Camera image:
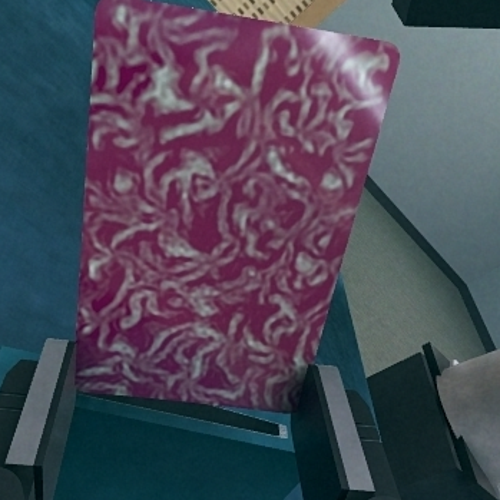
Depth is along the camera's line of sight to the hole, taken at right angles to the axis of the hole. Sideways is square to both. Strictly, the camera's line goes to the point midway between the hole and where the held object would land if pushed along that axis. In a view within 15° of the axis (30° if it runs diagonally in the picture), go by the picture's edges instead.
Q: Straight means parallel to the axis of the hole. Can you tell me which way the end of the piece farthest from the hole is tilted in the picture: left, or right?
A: Left
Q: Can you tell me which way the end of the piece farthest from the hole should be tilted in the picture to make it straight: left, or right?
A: Right
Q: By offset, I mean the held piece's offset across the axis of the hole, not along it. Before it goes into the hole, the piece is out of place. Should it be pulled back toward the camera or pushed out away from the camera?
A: Pushed out
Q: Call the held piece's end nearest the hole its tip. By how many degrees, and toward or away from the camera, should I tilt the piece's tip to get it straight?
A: 13 degrees, away from the camera.
